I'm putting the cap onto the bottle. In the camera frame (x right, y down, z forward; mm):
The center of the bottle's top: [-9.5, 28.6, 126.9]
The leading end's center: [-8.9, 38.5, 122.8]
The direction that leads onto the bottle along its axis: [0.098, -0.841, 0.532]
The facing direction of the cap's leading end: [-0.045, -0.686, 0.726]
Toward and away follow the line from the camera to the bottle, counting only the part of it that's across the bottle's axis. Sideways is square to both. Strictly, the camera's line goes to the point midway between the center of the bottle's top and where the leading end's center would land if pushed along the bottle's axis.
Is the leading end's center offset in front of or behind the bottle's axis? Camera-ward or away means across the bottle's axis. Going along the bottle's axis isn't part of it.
Behind
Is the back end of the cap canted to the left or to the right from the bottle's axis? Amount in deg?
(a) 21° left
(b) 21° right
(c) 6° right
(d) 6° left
c
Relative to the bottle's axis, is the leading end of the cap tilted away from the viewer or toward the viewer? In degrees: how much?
Away, 15°
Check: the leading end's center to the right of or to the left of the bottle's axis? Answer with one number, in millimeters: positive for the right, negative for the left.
+2
